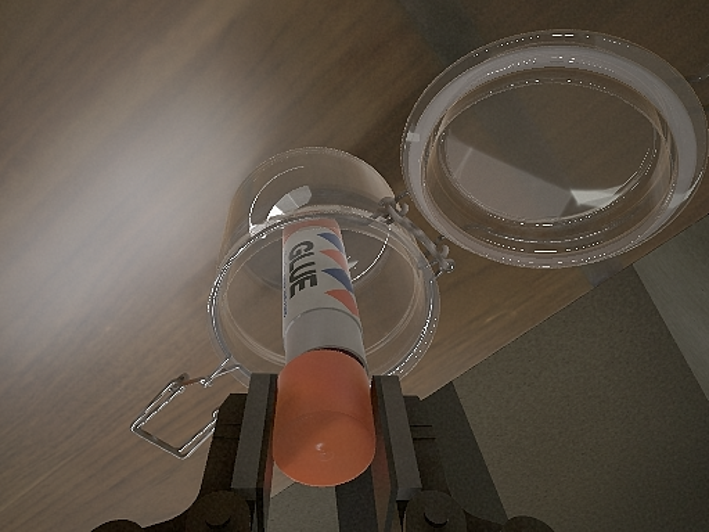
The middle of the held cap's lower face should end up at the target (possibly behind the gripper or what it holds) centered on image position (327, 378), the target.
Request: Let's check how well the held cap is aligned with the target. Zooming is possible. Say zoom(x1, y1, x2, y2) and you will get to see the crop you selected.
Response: zoom(240, 310, 400, 470)
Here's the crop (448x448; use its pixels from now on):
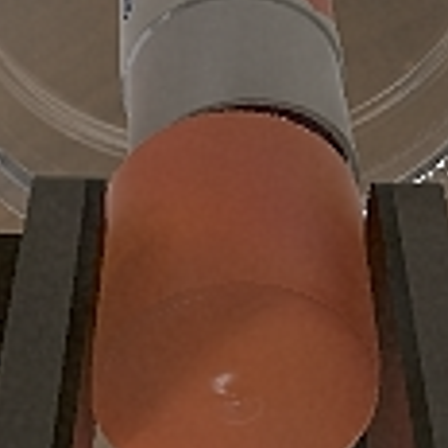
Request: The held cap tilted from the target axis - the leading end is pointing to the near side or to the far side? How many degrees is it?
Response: 3.7° to the far side
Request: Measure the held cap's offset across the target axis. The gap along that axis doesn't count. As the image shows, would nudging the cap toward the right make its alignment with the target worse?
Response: No
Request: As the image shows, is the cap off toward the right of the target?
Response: No
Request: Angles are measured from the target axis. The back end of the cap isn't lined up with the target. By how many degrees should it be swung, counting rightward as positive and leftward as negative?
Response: +3.1°
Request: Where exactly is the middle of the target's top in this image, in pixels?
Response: [245, 191]
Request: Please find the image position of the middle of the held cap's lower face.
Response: [233, 217]
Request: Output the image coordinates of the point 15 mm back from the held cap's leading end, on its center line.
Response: [234, 319]
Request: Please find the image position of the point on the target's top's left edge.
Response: [128, 205]
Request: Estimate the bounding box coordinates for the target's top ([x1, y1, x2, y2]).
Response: [128, 98, 360, 276]
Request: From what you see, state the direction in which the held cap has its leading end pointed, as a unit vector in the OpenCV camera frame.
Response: [-0.06, -0.44, 0.89]
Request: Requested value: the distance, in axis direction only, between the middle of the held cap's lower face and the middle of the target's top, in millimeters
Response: 3.9
